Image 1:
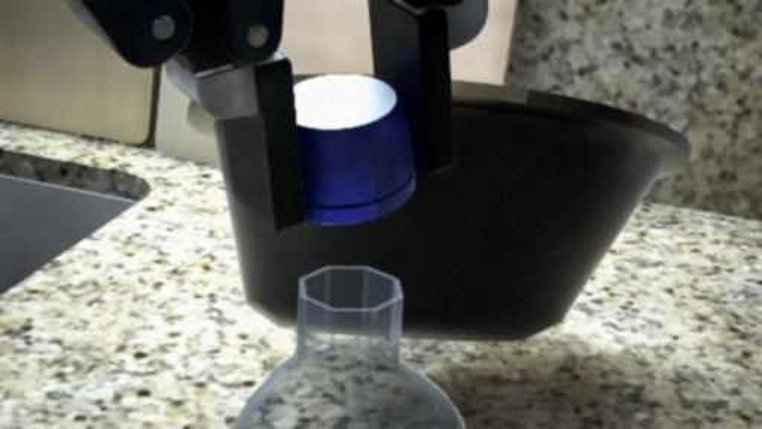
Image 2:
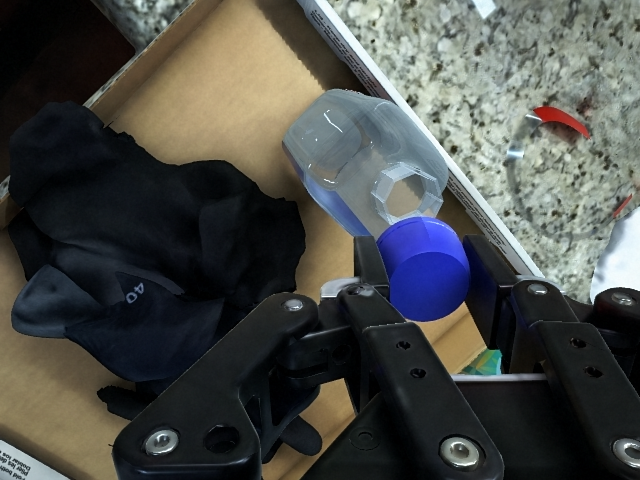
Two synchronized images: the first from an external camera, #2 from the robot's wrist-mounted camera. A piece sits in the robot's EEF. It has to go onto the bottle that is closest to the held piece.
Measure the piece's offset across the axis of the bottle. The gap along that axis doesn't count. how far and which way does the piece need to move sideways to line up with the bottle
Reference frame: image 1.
3 mm right

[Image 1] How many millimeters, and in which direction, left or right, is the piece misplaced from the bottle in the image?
3 mm, left

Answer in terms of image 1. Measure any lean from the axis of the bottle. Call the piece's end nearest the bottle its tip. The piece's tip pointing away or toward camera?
away

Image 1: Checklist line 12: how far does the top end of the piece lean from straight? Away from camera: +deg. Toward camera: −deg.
-9°

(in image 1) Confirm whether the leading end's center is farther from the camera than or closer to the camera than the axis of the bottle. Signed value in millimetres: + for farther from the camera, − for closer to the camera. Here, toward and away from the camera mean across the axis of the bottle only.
-15

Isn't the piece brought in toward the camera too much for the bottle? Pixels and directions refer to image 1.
Yes

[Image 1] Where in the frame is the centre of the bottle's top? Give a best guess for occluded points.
(350, 287)

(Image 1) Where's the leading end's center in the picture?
(343, 189)

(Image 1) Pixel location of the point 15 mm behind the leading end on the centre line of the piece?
(339, 128)

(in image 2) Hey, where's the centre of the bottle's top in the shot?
(413, 201)

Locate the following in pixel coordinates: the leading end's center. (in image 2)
(415, 257)

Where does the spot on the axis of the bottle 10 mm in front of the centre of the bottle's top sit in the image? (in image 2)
(422, 207)

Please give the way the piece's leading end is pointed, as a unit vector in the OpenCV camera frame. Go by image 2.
[-0.01, -0.41, 0.91]

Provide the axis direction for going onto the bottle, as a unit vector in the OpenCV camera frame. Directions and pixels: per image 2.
[-0.17, -0.32, 0.93]

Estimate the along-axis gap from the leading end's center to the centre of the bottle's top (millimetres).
31

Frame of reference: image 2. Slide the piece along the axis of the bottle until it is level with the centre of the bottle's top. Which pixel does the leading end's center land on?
(389, 230)

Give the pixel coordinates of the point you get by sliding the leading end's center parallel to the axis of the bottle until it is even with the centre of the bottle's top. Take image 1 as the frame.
(338, 316)
